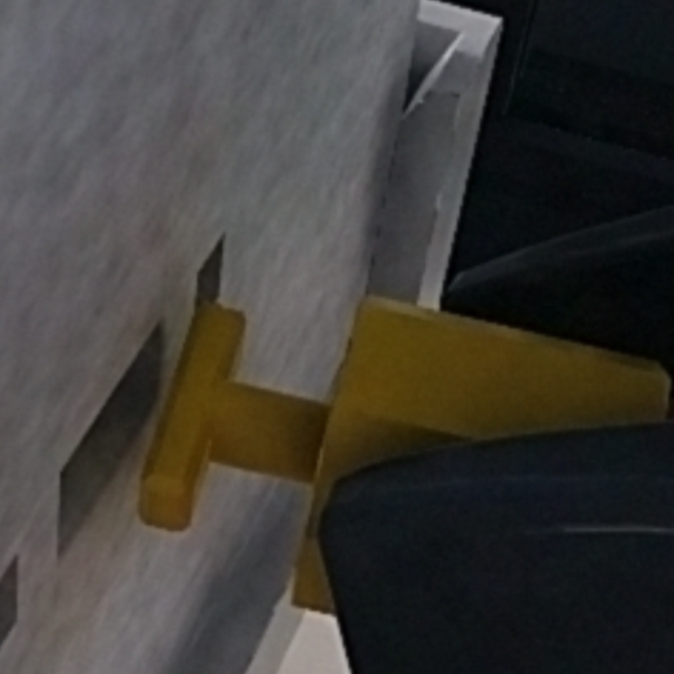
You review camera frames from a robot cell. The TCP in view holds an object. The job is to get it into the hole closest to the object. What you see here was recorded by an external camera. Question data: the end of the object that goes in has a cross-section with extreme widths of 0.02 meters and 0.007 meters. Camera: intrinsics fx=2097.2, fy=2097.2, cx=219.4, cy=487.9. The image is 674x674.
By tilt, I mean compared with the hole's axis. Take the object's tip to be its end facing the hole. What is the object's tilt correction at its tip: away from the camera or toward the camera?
The tip needs 7° away from the camera.
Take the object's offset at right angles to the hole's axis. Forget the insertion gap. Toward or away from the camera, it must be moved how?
Toward the camera
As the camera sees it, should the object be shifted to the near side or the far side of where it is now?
the near side
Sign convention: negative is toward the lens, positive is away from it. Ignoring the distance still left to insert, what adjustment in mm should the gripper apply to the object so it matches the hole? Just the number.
-4
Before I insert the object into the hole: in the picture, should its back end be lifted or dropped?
Dropped
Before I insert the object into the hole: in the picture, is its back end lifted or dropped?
Lifted
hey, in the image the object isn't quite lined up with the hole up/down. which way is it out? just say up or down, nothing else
up
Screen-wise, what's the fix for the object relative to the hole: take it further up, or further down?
Take it further down on the screen.
